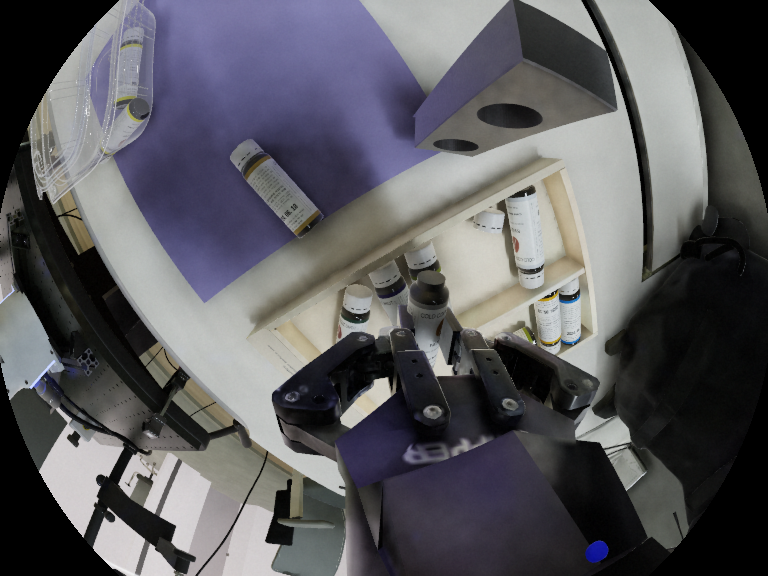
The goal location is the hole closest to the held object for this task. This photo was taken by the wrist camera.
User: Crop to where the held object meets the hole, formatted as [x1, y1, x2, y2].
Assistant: [240, 60, 620, 440]
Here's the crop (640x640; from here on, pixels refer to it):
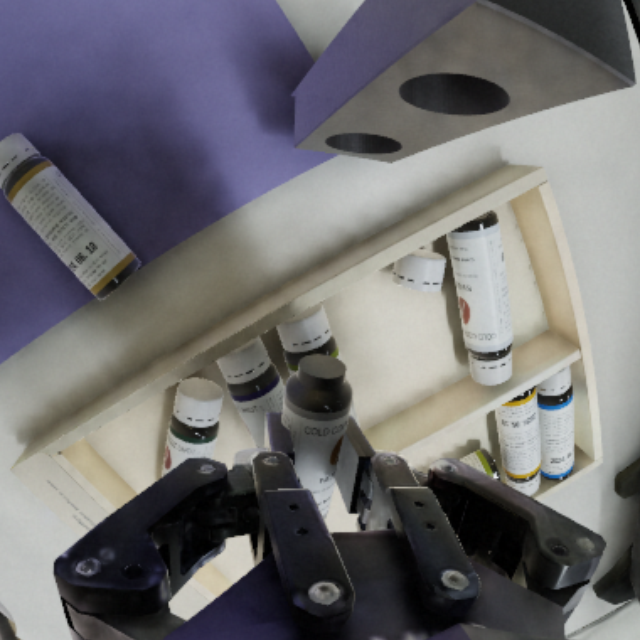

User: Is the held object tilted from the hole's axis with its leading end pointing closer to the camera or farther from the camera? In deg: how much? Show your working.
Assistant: If it were straight, the held object would be seen about 102° from end-on
It's seen about 119° from end-on
Its tail end leans 119 - 102 = 17° farther from the camera, so its leading end points closer to the camera
So: closer, 17°

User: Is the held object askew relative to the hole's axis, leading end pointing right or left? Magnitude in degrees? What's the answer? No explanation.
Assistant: right, 3°

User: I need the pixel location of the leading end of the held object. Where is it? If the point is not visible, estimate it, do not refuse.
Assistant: (322, 365)

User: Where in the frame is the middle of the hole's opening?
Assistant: (363, 144)

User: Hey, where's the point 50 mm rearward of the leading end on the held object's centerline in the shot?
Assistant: (305, 476)

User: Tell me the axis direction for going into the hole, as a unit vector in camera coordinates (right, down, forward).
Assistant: [0.05, -0.96, -0.27]

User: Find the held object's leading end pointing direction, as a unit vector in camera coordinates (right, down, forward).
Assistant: [0.03, -0.85, -0.53]

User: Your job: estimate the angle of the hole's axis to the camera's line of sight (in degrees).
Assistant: 74°

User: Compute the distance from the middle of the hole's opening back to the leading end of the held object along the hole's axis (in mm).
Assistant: 73.4 mm

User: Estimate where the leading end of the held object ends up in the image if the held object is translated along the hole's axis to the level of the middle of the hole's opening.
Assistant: (336, 143)

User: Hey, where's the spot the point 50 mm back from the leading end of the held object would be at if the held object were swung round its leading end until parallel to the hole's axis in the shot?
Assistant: (308, 498)

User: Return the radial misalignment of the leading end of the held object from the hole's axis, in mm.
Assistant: 8.6 mm
